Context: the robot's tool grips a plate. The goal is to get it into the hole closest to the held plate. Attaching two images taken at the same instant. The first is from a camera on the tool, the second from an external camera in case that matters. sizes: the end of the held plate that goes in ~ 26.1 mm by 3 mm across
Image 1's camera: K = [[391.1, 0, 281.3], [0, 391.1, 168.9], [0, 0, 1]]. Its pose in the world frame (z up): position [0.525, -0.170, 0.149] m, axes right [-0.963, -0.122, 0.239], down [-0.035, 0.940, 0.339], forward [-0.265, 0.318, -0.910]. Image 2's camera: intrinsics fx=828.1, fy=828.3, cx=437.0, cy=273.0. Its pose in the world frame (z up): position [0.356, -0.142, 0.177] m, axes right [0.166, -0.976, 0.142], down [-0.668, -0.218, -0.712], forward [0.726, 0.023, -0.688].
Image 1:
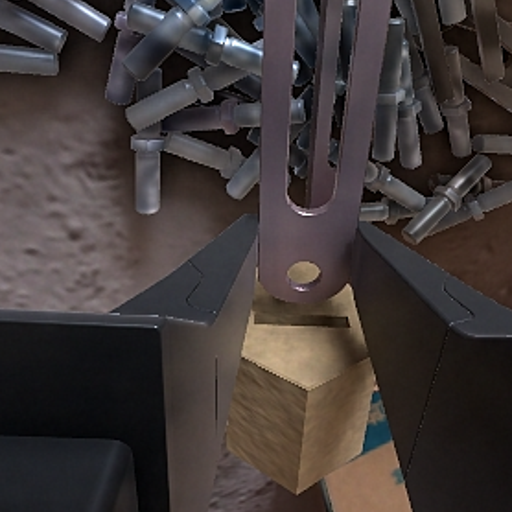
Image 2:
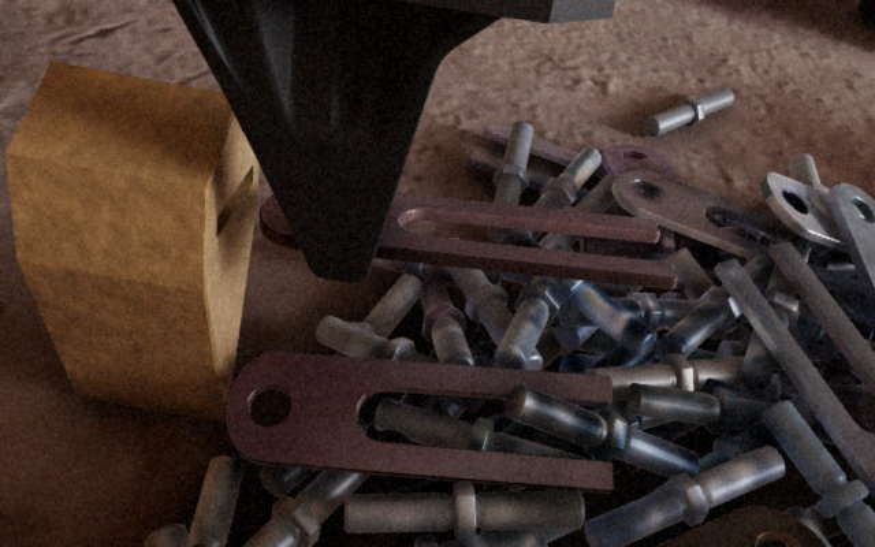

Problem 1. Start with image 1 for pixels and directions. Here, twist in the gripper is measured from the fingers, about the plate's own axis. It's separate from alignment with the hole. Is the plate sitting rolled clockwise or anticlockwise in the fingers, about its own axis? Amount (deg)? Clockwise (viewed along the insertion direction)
0°

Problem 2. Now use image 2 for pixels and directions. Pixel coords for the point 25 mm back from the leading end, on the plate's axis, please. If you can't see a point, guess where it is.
(377, 222)

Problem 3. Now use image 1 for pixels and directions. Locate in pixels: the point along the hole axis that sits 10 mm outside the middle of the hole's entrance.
(304, 291)

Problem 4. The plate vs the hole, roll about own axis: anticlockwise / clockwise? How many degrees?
0°

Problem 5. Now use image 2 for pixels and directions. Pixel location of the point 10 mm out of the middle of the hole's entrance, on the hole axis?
(282, 207)

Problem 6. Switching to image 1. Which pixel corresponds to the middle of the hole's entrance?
(301, 320)

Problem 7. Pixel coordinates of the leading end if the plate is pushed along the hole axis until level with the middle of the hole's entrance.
(299, 315)

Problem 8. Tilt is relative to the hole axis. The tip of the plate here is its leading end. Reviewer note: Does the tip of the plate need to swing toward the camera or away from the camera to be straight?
The tip needs to swing 4° toward the camera.

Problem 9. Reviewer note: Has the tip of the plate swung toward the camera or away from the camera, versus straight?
The tip has swung 4° away from the camera.

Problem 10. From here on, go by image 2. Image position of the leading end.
(261, 210)

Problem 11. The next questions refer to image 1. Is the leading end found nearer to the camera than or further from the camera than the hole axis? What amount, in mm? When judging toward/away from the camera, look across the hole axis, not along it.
Further, 2 mm

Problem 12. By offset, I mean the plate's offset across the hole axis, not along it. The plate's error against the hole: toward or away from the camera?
Away

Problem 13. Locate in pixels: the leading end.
(301, 300)

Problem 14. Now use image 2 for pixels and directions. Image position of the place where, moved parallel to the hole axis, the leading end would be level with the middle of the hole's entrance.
(236, 206)

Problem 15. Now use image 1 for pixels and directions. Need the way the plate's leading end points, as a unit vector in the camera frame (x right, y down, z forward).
[-0.05, 0.91, 0.40]

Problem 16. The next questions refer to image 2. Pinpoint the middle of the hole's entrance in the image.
(236, 198)

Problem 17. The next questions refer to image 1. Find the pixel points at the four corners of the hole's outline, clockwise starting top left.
(254, 312), (347, 316), (350, 327), (253, 324)
